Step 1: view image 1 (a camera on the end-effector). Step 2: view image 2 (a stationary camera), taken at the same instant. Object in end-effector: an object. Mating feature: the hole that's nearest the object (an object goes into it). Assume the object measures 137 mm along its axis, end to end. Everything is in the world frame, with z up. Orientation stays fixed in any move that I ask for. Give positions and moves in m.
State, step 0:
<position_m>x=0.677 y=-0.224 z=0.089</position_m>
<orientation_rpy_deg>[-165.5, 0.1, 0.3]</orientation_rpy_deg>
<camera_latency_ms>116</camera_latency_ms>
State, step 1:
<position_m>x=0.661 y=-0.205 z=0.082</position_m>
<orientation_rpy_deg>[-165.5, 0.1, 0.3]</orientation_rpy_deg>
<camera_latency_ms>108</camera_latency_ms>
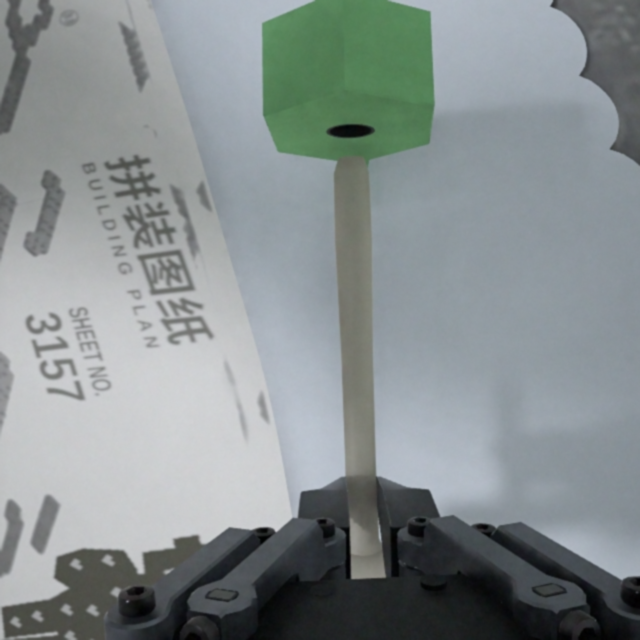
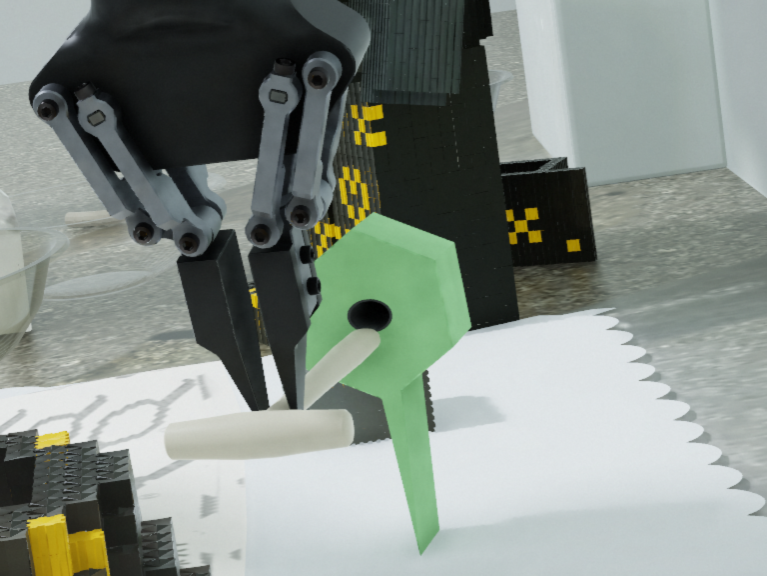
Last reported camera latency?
108 ms
